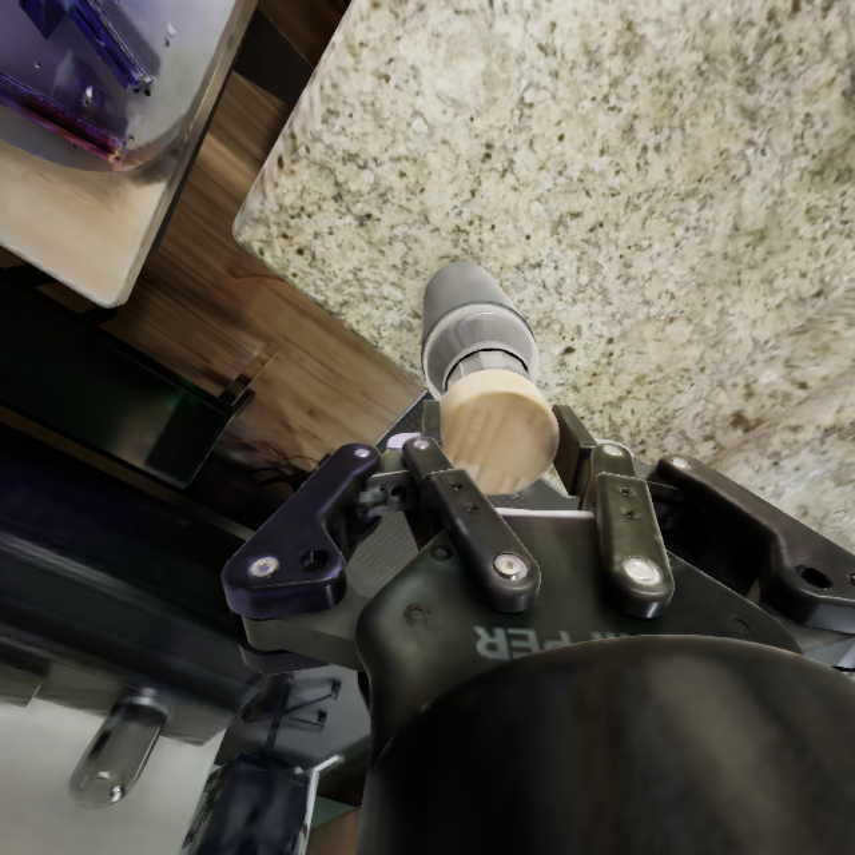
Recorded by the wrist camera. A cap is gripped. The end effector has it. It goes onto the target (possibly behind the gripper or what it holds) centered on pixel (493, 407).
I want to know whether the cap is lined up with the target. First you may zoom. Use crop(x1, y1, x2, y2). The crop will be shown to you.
crop(400, 330, 580, 510)
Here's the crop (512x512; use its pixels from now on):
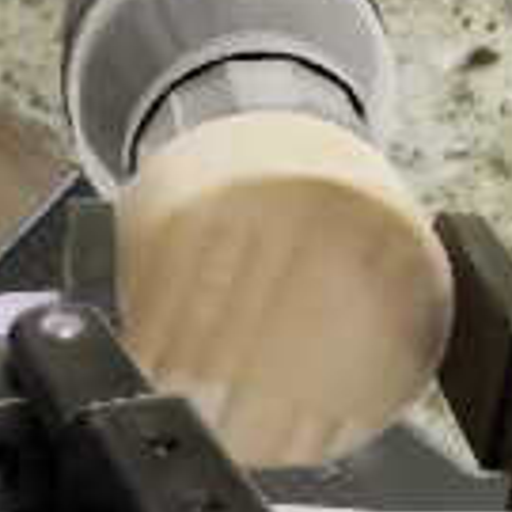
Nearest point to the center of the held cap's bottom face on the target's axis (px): (280, 262)
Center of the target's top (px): (266, 218)
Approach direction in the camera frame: [0.00, -0.51, 0.86]
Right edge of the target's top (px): (392, 181)
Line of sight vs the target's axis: 29°
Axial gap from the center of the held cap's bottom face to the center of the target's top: 15.1 mm
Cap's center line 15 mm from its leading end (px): (271, 303)
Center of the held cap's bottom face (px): (257, 258)
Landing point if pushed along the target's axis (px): (245, 214)
